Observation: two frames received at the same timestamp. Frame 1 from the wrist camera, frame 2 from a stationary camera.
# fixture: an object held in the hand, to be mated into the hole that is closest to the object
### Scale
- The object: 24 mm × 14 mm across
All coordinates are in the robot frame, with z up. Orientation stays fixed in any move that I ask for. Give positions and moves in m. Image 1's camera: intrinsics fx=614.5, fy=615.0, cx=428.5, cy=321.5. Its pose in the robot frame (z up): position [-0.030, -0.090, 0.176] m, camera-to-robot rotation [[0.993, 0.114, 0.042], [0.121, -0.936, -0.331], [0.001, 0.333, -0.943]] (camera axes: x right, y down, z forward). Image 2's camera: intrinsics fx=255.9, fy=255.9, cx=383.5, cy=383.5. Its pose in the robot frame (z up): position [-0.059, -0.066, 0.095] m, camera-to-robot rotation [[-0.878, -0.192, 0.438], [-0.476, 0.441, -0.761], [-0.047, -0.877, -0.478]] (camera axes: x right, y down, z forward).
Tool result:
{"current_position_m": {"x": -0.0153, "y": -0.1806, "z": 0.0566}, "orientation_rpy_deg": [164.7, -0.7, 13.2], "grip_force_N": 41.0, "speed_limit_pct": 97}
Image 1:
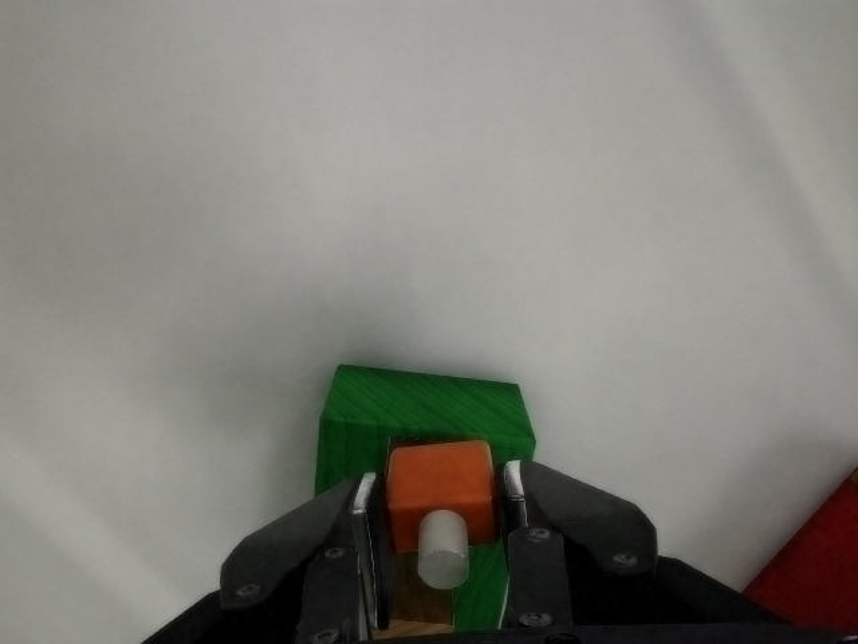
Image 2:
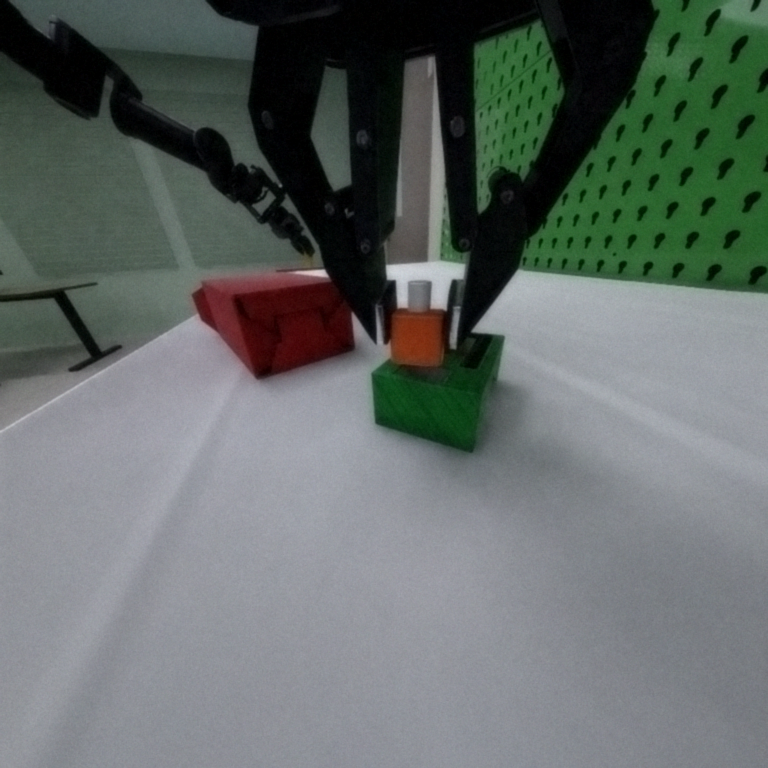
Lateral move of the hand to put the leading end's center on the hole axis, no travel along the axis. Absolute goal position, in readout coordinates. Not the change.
{"x": -0.0159, "y": -0.1880, "z": 0.0566}
